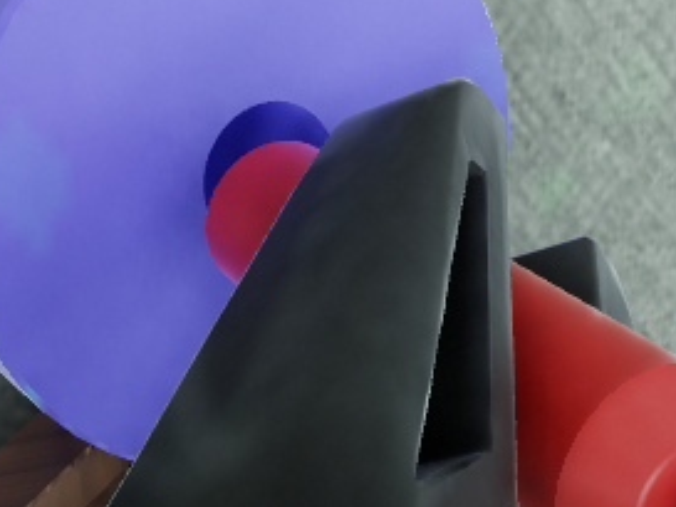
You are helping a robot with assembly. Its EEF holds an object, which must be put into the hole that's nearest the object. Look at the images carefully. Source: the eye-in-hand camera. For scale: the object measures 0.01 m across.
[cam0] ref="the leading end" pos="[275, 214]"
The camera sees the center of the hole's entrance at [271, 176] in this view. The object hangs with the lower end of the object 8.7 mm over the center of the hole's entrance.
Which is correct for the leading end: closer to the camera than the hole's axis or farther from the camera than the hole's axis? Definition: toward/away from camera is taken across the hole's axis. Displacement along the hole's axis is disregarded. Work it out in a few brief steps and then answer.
Leading end at [275, 214], hole at [271, 176]
Gap along the axis ≈ 8.7 mm
Pushed straight in, it lands at [211, 186]
Its miss has a component of 51.8 px closer to the camera
Scale that way ≈ 12.23 px/mm
Offset = 51.8 / 12.23 = 4.2 mm
=> closer

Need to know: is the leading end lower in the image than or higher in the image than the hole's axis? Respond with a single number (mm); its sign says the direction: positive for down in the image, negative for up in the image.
2.3

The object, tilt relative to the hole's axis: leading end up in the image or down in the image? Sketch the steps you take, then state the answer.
Leading end at [275, 214]
30 mm back along its center line: [572, 419]
If it were straight, that would be at [603, 358]
The difference has a component of 68.0 px down in the image
At about 21.44 px/mm, that's 68.0 / 21.44 = 3.2 mm
Its rear end leans asin(3.2 / 30) = 6° that way, so its leading end points up in the image
=> up

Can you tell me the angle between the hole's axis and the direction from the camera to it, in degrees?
33 deg

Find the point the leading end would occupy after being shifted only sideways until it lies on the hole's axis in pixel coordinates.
[338, 203]

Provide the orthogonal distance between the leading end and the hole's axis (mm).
4.8 mm

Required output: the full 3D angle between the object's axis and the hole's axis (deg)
6 deg
